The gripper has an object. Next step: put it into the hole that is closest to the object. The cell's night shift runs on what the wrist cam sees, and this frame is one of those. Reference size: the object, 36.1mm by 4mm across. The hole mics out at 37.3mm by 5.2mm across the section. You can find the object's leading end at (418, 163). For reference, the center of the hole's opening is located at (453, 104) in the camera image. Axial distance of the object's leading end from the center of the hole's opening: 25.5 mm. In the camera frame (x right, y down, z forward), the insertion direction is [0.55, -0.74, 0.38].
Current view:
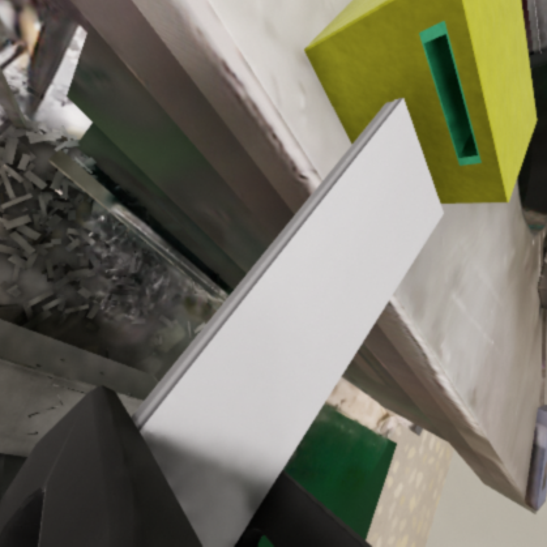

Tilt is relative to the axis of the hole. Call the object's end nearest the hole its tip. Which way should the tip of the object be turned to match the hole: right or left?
Left
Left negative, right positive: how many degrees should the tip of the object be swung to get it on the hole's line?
-5°
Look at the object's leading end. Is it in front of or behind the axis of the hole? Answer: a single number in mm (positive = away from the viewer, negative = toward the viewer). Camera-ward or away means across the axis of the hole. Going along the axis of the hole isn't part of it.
0.3
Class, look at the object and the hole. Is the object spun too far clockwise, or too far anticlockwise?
clockwise
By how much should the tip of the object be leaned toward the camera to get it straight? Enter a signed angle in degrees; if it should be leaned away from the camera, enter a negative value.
-5°
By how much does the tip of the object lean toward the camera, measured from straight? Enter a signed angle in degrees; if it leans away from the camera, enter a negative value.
5°
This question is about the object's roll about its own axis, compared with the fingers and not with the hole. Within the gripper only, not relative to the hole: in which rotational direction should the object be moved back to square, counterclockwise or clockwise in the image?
Counterclockwise
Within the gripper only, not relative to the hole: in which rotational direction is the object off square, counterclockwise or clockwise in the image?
Clockwise
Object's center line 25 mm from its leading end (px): (365, 237)
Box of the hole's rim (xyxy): [423, 33, 478, 158]
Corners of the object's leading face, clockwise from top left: (386, 101), (403, 97), (443, 213), (429, 212)
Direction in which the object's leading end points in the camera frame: [0.62, -0.74, 0.27]
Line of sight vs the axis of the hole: 34 degrees
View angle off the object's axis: 49 degrees
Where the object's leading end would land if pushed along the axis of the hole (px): (450, 104)
